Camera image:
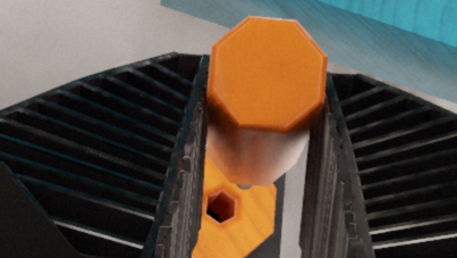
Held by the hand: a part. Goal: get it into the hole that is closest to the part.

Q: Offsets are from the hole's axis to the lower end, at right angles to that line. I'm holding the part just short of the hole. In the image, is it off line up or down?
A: up
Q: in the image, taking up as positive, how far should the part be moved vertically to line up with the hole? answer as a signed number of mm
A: -3.2 mm
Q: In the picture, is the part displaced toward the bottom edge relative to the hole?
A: No
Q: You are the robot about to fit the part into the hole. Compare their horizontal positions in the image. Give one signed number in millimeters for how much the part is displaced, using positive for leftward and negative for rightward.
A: -2.9 mm
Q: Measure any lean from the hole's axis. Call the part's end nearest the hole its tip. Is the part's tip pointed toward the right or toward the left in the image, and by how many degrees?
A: Toward the right, 4°
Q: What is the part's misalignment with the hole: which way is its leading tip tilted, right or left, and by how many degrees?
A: Right, 4 degrees
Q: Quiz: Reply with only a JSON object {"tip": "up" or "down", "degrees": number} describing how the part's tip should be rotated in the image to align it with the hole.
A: {"tip": "up", "degrees": 2}
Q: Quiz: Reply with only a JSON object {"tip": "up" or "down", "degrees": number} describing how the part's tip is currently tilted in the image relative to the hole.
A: {"tip": "down", "degrees": 2}
